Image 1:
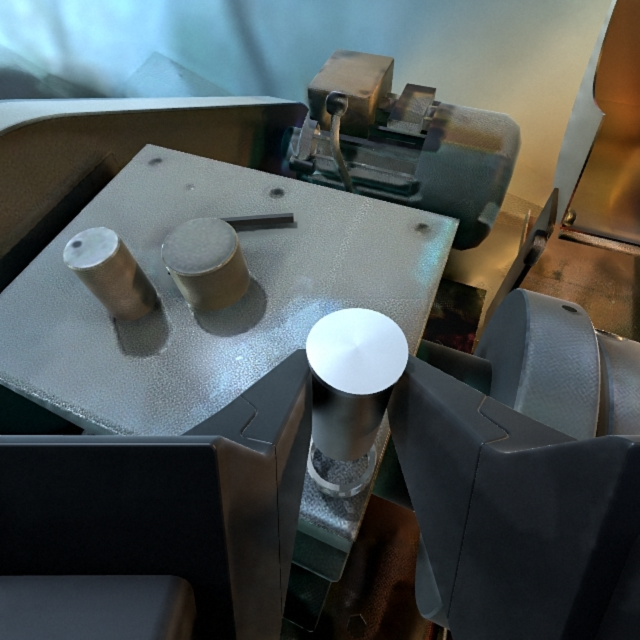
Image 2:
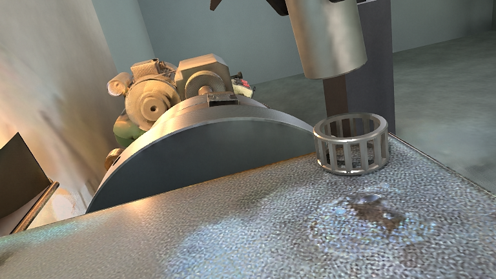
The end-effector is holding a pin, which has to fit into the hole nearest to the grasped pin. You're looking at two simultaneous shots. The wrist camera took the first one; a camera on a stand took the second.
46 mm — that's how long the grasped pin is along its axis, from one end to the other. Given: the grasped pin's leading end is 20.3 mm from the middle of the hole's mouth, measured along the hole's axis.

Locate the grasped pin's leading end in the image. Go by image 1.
(343, 429)

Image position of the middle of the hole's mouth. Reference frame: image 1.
(340, 453)

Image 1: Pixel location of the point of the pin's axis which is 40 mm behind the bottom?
(354, 360)

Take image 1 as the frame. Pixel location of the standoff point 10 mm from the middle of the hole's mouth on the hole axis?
(339, 445)

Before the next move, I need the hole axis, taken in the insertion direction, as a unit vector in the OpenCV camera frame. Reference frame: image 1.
[0.05, 0.52, 0.85]

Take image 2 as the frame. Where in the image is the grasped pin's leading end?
(335, 69)

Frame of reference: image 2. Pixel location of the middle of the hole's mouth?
(348, 125)

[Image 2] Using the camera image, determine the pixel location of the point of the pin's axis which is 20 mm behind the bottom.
(321, 5)

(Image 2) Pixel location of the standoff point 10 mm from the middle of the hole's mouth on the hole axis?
(346, 97)

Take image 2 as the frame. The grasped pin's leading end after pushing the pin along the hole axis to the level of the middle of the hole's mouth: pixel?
(341, 126)

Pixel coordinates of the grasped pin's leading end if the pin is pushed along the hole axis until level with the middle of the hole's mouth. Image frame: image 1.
(343, 446)

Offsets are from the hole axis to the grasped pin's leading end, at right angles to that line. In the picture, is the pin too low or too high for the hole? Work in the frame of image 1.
It's too high in the picture.

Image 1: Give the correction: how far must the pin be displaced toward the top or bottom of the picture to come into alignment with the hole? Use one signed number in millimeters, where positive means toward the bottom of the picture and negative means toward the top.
+2.3 mm

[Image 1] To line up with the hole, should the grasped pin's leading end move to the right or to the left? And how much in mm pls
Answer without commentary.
Left, 1.2 mm

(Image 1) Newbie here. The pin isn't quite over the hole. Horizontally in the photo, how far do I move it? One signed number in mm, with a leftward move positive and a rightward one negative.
+1.2 mm

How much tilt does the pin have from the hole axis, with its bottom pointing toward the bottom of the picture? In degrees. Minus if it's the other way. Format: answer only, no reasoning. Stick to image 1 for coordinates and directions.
5

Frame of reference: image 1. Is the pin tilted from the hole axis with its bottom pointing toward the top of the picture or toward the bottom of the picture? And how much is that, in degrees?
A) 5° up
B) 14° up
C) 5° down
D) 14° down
C

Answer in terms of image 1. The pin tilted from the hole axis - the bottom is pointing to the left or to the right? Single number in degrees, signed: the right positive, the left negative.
-4

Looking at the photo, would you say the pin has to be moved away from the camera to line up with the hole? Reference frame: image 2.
Yes

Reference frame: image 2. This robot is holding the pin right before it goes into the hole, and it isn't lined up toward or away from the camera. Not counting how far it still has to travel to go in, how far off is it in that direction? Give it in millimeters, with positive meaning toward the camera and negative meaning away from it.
+0.8 mm
